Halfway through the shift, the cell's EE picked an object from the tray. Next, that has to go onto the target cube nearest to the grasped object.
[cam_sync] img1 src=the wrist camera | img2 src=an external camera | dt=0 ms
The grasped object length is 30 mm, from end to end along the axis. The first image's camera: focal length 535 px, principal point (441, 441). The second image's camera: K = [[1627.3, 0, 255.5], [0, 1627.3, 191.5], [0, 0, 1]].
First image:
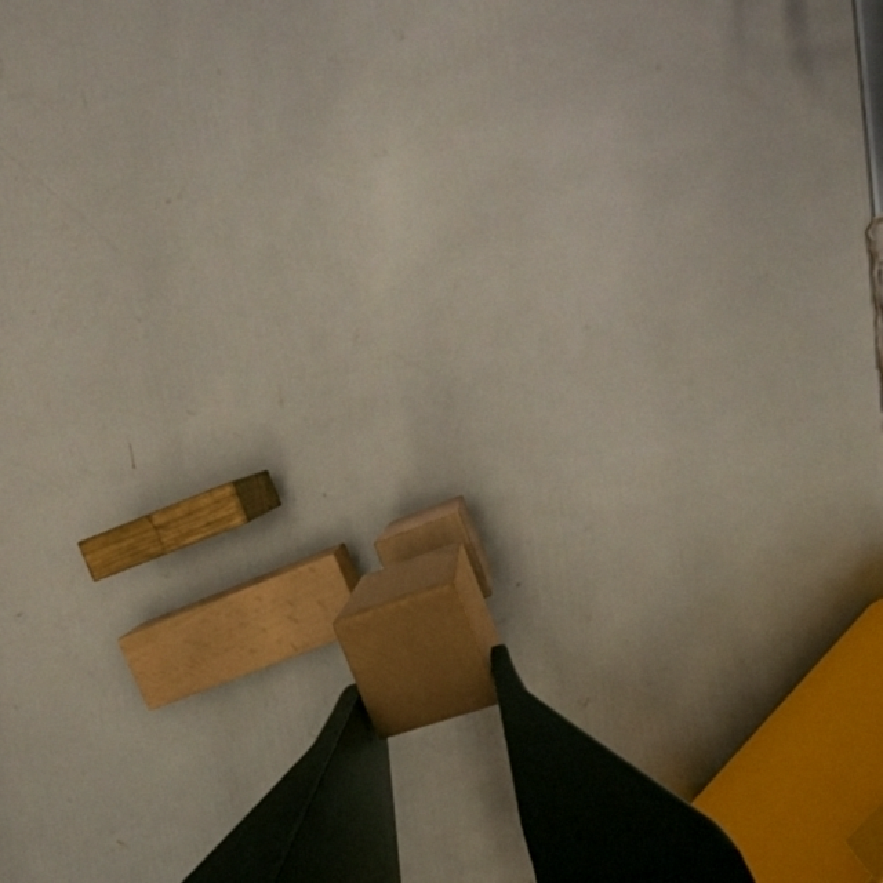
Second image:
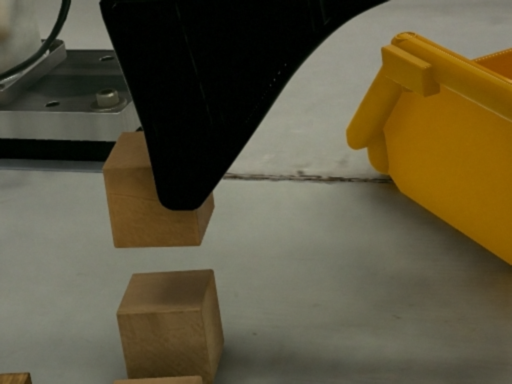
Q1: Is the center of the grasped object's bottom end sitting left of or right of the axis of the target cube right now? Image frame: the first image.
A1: Right
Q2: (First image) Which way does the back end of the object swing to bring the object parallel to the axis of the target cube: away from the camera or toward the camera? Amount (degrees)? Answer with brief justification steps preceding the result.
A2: If it were straight, the object would be seen about 22° from end-on
It's seen about 24° from end-on
Its back end leans 24 - 22 = 2° away from the camera, so its leading end points toward the camera
Final answer: 2° toward
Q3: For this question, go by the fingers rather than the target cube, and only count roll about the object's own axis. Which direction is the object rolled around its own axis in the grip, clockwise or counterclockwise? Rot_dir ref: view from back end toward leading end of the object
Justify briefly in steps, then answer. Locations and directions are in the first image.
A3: Across its leading end, its midline runs from (381, 623) to (480, 590)
Square in the fingers, that would run from (380, 620) to (481, 592)
So it's rolled about 3° counterclockwise
Final answer: Counterclockwise
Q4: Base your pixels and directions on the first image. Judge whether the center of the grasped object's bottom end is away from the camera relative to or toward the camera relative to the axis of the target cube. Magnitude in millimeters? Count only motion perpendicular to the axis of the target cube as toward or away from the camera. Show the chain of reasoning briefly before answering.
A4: The first image: leading end at (430, 607), target cube at (432, 569)
The second image: leading end at (165, 228), target cube at (165, 289)
Let g be the gap along the axis, d the offset away from the first image's camera, and s the offset to the right in the first image
s ≈ 2.6 mm
In the first image it looks 9.6 mm out along the axis: 0.32 g + 0.95 d - 0.02 s = 9.6
In the second image it looks 20.7 mm out along the axis: 0.9 g - 0.35 d + 0.27 s = 20.7
Solving: g = 23.1 mm, d = 2.4 mm
Final answer: 2.4 mm away
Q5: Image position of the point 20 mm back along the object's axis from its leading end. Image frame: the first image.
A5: (421, 641)
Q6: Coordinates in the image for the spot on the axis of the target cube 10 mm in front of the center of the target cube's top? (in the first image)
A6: (428, 580)
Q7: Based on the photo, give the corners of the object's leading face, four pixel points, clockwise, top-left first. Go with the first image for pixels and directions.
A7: (361, 575), (461, 540), (499, 639), (400, 671)
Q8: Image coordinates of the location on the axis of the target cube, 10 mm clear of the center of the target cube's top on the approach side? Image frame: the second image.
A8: (161, 264)
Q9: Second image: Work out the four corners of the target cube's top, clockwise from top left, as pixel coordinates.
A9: (131, 272), (214, 267), (201, 308), (114, 313)
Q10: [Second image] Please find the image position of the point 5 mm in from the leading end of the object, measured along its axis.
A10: (163, 215)
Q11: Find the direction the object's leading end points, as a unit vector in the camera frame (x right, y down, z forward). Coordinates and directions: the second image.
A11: [0.10, 0.90, 0.42]
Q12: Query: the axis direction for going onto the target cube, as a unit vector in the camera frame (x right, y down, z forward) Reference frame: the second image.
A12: [0.12, 0.91, 0.40]
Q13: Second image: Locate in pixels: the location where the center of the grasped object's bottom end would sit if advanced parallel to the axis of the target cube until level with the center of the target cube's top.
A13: (175, 288)
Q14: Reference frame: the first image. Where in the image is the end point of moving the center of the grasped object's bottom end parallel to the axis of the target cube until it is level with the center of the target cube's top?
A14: (438, 579)
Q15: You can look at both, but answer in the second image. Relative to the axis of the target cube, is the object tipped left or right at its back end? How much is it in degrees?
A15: 1° right
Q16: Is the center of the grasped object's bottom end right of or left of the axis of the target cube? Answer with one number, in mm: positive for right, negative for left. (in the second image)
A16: 3.5
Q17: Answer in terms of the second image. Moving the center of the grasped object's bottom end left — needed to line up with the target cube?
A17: Yes
